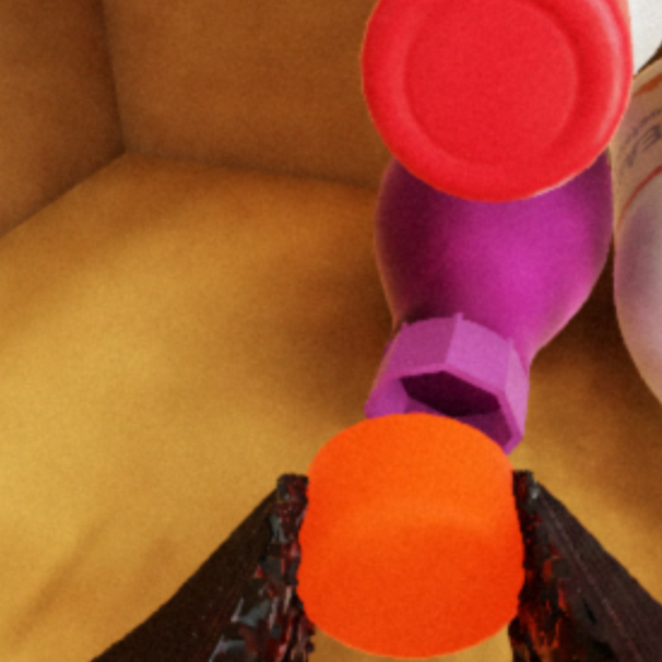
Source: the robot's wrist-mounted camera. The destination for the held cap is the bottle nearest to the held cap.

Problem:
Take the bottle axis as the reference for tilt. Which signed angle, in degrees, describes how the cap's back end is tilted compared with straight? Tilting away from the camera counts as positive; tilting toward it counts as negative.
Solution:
-7°
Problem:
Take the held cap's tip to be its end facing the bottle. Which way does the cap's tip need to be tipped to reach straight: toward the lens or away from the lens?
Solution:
Toward the lens, by 7°.
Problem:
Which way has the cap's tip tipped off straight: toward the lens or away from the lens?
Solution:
Away from the lens, by 7°.
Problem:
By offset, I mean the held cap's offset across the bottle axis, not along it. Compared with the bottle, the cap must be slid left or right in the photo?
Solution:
Right
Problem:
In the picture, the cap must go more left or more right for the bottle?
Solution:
More right
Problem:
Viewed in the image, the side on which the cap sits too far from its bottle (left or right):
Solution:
Left
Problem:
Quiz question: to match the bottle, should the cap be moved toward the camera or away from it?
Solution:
Toward it
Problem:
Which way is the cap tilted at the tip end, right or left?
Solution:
Left
